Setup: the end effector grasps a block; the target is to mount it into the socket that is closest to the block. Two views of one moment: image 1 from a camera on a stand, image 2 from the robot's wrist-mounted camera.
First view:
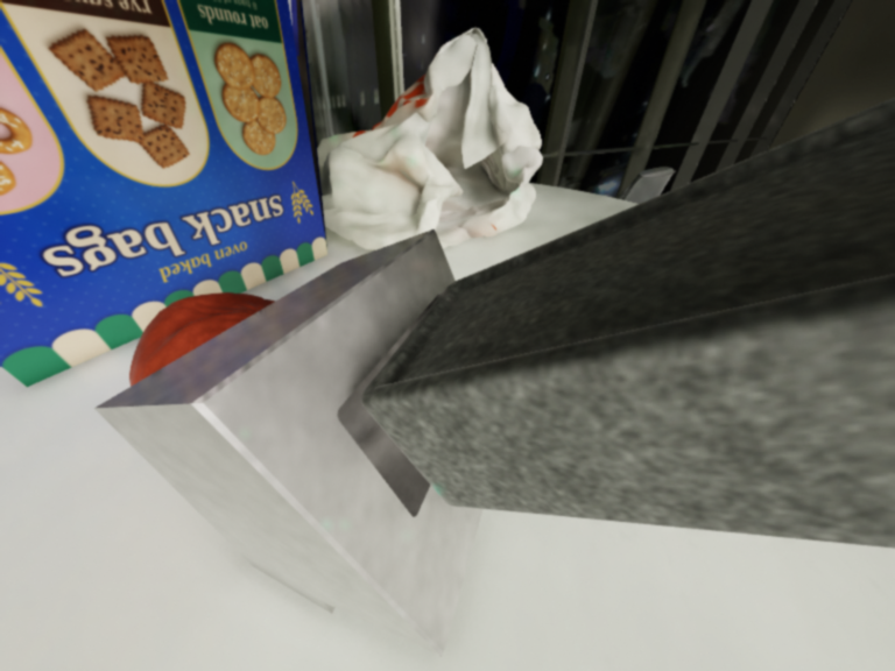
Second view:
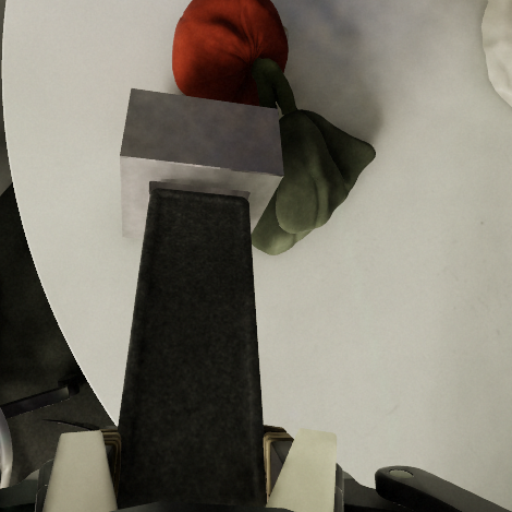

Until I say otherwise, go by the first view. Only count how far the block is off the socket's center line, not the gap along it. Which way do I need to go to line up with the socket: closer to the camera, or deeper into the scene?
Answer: Deeper into the scene.
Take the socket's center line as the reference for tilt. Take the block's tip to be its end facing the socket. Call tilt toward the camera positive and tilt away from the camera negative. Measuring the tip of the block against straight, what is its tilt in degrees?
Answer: -6°
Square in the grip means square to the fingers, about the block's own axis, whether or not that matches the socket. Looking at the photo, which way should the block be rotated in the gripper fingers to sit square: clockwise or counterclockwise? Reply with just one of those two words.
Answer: counterclockwise
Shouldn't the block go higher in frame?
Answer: No
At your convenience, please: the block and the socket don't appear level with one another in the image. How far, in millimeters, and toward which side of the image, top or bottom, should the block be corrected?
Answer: Toward the bottom, 3 mm
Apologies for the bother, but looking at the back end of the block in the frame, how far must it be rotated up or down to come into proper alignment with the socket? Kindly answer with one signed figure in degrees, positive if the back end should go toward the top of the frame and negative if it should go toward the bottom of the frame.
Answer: -5°
